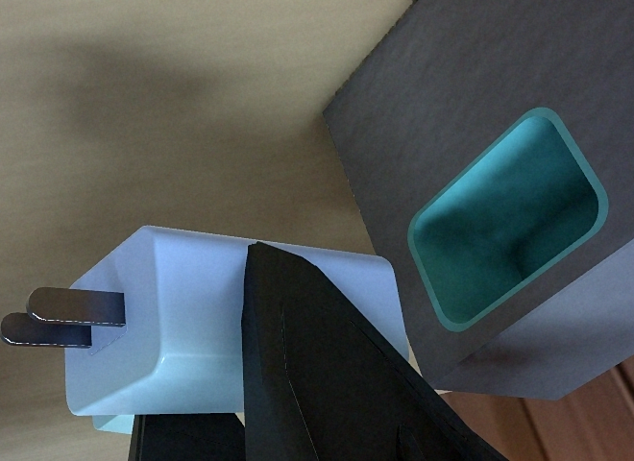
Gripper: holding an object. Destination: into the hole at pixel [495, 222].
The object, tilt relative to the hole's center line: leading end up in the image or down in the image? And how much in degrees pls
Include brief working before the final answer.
Leading end at [338, 337]
50 mm back along its center line: [91, 324]
If it were straight, that would be at [94, 305]
The difference has a component of 19.3 px down in the image
At about 6.45 px/mm, that's 19.3 / 6.45 = 3.0 mm
Its back end leans asin(3.0 / 50) = 3° that way, so its leading end points up in the image
Final answer: 3° up
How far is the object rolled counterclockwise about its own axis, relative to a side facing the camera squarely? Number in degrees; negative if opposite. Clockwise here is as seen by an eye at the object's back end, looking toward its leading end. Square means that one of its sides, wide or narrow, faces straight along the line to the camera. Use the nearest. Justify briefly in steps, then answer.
Across its leading end, its midline runs from [329, 280] to [347, 397]
Square to the camera, that would run from [340, 277] to [335, 398]
So it's rolled about 17° counterclockwise
Final answer: 17
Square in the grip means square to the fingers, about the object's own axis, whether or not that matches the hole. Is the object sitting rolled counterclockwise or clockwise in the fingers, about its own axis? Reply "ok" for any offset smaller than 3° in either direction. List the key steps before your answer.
Across its leading end, its midline runs from [329, 280] to [347, 397]
Square in the fingers, that would run from [320, 286] to [357, 391]
So it's rolled about 15° clockwise
Final answer: Clockwise
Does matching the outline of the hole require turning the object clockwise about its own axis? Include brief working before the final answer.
Across its leading end, its midline runs from [329, 280] to [347, 397]
Matched to the hole, that would run from [319, 287] to [357, 391]
So it's rolled about 15° clockwise
Final answer: No
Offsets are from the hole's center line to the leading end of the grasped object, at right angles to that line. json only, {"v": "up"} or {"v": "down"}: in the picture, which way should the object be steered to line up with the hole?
{"v": "up"}
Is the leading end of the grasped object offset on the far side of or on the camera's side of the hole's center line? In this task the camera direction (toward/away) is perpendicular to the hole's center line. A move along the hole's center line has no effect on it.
Far side
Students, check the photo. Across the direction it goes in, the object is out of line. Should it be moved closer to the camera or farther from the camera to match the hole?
Closer
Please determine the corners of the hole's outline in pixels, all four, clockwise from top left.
[407, 227], [541, 104], [610, 215], [451, 333]
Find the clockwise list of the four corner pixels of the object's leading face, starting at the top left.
[276, 306], [391, 248], [415, 375], [291, 415]
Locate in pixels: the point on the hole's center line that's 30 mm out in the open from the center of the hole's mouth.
[390, 192]
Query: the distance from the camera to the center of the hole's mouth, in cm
16.7 cm
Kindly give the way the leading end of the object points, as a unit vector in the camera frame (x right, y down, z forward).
[0.82, 0.12, 0.56]
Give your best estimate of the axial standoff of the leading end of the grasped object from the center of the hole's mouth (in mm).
29.8
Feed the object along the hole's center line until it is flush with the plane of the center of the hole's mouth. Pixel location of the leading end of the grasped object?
[444, 351]
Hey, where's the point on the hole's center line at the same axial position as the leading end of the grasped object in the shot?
[391, 192]
